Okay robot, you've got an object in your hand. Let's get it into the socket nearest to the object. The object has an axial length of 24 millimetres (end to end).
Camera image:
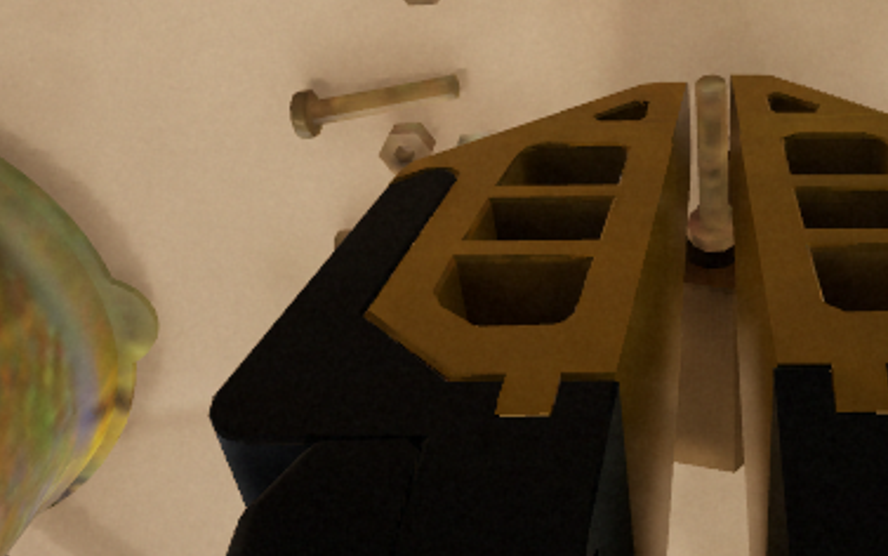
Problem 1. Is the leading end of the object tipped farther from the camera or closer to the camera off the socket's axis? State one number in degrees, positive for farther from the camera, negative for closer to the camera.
8
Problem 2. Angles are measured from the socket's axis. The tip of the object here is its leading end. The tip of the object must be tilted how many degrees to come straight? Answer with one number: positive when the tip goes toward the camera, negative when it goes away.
+8°
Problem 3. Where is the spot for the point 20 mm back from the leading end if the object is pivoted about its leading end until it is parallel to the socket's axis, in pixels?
(712, 92)
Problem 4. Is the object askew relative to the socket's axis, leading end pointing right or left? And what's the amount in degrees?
0°
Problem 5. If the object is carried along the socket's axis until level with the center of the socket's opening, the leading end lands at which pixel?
(714, 247)
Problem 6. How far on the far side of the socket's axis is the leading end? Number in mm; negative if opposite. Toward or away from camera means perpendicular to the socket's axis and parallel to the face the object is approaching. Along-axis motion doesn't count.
0.6
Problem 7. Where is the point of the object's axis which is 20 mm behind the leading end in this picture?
(711, 105)
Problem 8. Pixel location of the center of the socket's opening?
(714, 250)
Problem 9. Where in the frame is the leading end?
(714, 233)
